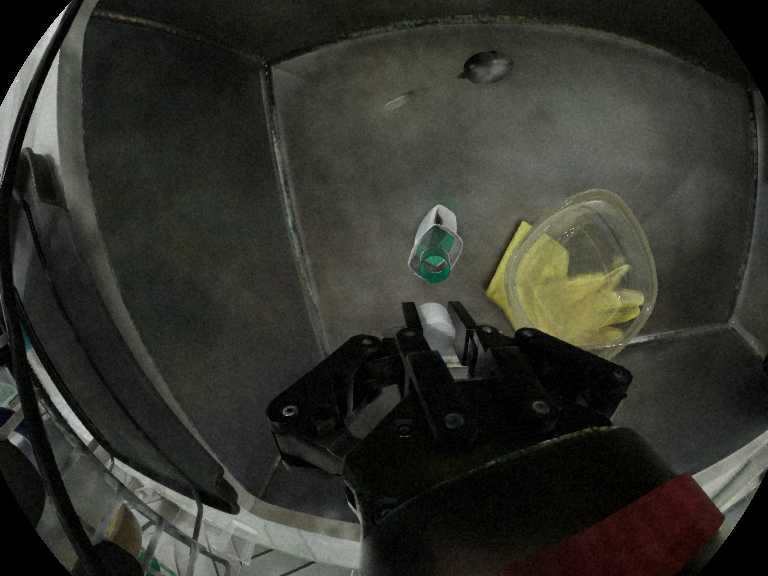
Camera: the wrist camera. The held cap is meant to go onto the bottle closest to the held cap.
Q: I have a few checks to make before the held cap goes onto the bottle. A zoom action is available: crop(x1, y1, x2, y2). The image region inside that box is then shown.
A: crop(340, 220, 500, 380)
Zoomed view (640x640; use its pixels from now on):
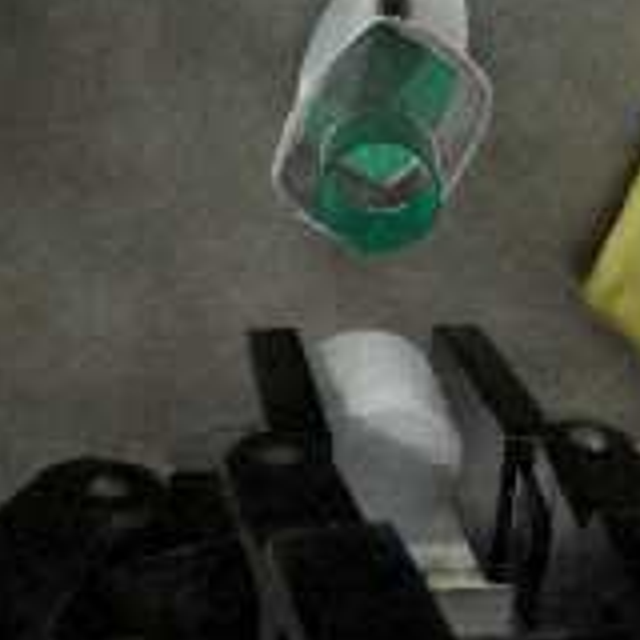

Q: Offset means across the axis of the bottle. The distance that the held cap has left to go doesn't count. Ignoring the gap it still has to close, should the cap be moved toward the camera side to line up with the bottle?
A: Yes

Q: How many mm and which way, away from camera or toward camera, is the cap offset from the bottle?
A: 19.2 mm away from the camera.

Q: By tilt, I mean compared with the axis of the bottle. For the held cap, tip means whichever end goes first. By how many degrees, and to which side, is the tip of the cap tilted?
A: 13° to the left

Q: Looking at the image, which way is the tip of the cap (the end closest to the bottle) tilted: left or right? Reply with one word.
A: left

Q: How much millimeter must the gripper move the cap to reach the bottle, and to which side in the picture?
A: 1.9 mm to the right

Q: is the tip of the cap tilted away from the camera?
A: no
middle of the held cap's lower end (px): (357, 397)
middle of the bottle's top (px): (379, 196)
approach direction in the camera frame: [0.17, -0.42, 0.89]
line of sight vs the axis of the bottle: 21°
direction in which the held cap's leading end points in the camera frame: [-0.06, -0.47, 0.88]
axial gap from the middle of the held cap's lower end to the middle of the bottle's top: 31.5 mm
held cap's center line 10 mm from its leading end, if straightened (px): (355, 434)
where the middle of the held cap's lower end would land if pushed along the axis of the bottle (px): (363, 302)
